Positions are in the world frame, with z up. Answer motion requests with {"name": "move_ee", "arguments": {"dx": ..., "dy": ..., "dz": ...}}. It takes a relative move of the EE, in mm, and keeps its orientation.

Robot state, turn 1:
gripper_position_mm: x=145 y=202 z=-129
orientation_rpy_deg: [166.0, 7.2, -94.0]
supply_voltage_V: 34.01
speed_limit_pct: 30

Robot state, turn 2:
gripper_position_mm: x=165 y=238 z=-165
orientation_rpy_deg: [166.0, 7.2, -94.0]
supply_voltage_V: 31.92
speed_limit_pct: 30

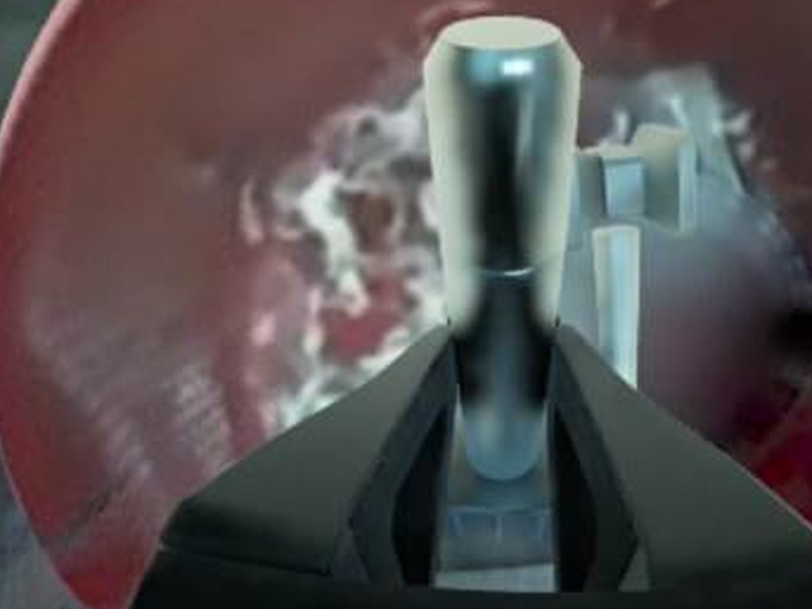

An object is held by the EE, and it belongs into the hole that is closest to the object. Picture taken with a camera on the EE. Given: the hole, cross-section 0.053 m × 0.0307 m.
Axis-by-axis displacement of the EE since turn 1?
x=20 y=36 z=-36
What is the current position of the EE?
x=165 y=238 z=-165
